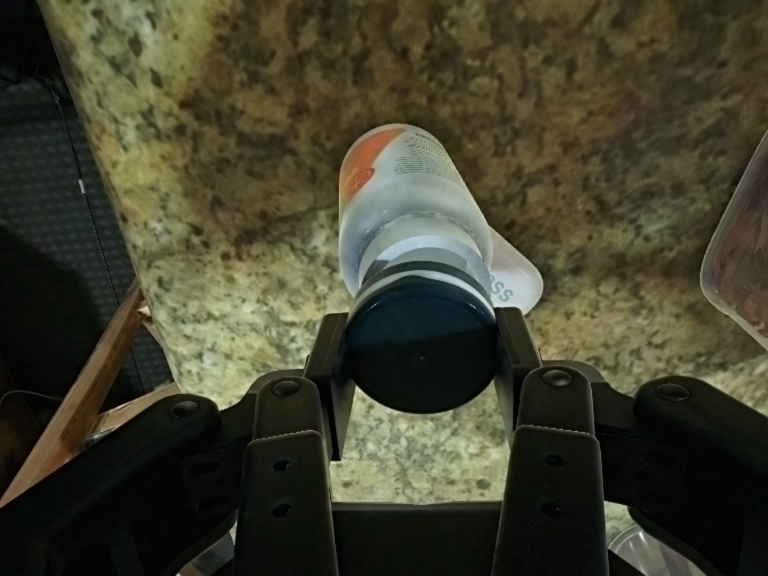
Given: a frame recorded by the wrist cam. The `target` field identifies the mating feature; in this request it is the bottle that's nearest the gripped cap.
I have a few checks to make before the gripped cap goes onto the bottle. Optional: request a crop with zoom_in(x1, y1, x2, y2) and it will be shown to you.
zoom_in(270, 130, 580, 440)
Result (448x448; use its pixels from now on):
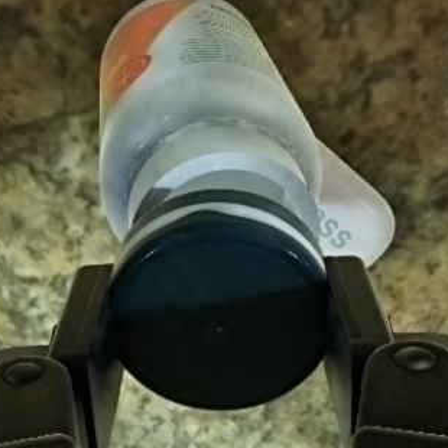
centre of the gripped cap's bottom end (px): (219,282)
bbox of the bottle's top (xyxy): [130, 152, 319, 316]
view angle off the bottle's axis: 31.9°
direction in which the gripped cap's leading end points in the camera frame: [0.06, -0.50, 0.87]
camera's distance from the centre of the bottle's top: 15.9 cm
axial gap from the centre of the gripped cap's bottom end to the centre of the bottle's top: 11 mm
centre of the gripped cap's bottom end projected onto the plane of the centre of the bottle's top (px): (212,252)
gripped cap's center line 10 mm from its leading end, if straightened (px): (225,314)
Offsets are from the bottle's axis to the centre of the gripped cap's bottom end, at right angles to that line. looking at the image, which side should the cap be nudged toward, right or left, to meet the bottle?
right
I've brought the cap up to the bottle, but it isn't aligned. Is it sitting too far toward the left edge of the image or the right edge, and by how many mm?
The left edge, 3 mm
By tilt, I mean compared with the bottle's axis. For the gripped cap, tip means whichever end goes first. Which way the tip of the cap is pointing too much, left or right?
It points too much to the right.
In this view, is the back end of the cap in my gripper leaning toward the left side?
Yes
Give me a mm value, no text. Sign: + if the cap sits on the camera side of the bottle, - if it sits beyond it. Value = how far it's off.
-2
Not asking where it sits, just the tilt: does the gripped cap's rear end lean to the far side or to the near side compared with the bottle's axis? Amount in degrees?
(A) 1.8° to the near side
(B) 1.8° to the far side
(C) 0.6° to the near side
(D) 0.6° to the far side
A
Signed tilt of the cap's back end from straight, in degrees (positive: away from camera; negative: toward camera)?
-1.8°
